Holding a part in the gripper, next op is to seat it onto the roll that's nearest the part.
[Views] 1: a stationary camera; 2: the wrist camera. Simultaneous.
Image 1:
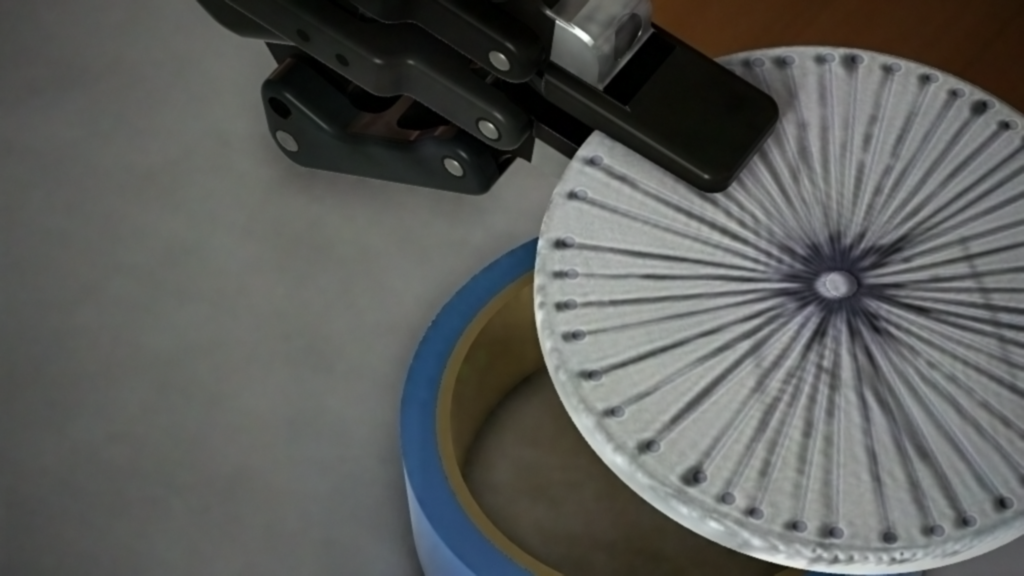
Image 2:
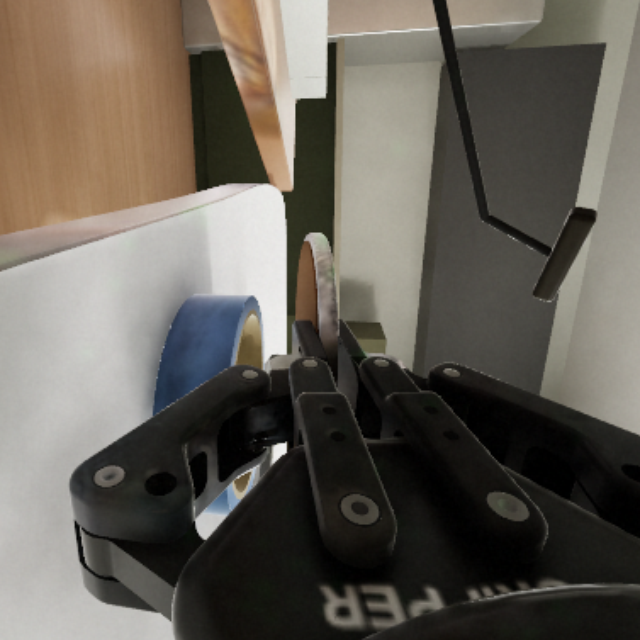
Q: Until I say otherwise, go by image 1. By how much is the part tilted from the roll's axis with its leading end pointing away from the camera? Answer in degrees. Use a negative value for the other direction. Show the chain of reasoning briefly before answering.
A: If it were straight, the part would be seen about 39° from end-on
It's seen about 34° from end-on
Its back end leans 39 - 34 = 5° nearer to the camera, so its leading end points further from the camera
Final answer: 5
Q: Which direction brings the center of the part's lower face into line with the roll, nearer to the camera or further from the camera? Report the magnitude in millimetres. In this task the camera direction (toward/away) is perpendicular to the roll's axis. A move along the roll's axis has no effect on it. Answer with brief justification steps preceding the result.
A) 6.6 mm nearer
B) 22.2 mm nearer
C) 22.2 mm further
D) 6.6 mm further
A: Image 1: leading end at (834, 308), roll at (670, 413)
Image 2: leading end at (303, 342), roll at (249, 398)
Let g be the gap along the axis, d the offset away from image 1's camera, and s the offset to the right in image 1
s ≈ 27.7 mm
In image 1 it looks 17.7 mm out along the axis: 0.59 g + 0.81 d - 0.04 s = 17.7
In image 2 it looks 23.6 mm out along the axis: 0.99 g - 0.15 d + 0.07 s = 23.6
Solving: g = 22.9 mm, d = 6.6 mm
Final answer: A
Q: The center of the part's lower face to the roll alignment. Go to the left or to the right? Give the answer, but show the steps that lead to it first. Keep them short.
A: Leading end at (834, 308), roll at (670, 413)
Gap along the axis ≈ 22.8 mm
Pushed straight on, it lands at (828, 388)
Its miss has a component of 157.3 px to the right
Scale that way ≈ 5.67 px/mm
Offset = 157.3 / 5.67 = 27.7 mm
Final answer: Left
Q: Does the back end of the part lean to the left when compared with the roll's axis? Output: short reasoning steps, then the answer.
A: Leading end at (834, 308)
10 mm back along its center line: (843, 276)
If it were straight, that would be at (837, 271)
The difference has a component of 6.6 px to the right
At about 6.02 px/mm, that's 6.6 / 6.02 = 1.1 mm
Its back end leans asin(1.1 / 10) = 6° that way, so its leading end points to the left
Final answer: No
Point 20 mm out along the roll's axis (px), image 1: (669, 344)
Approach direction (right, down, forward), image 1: [0.05, 0.63, 0.78]
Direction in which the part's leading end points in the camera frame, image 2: [-1.00, -0.01, 0.01]
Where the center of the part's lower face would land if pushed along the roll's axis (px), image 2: (255, 340)
